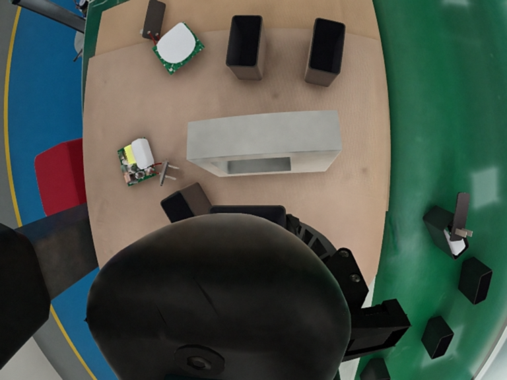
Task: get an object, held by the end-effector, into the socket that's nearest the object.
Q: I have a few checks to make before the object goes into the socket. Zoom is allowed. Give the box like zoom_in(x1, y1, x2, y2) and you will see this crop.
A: zoom_in(160, 100, 350, 290)
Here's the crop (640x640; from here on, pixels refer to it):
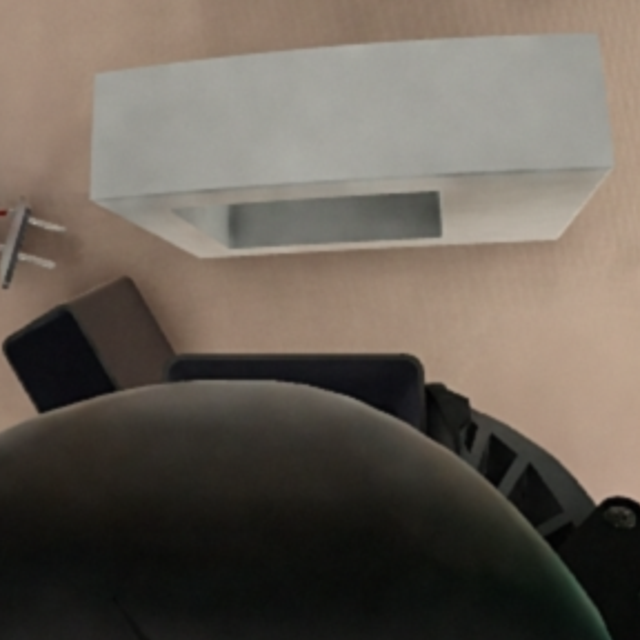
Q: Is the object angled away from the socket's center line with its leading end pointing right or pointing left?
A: right
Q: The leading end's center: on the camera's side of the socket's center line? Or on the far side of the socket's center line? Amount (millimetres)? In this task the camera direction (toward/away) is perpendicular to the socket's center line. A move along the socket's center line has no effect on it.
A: Hard to tell from this view: somewhere between 11 mm to the camera's side and 1 mm to the far side. A closer look or another angle would help.
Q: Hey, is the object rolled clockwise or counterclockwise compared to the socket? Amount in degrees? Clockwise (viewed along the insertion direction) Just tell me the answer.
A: 9° clockwise
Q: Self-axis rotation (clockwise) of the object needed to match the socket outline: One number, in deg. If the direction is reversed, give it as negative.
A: -9
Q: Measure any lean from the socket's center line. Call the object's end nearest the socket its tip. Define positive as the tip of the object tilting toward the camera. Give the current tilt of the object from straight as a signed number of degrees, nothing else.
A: -12
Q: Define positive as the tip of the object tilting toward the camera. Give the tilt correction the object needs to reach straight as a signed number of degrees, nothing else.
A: 12
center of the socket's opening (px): (319, 224)
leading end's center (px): (296, 380)
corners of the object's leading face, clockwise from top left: (167, 353), (419, 353), (397, 400), (200, 400)
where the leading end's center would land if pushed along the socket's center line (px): (291, 222)
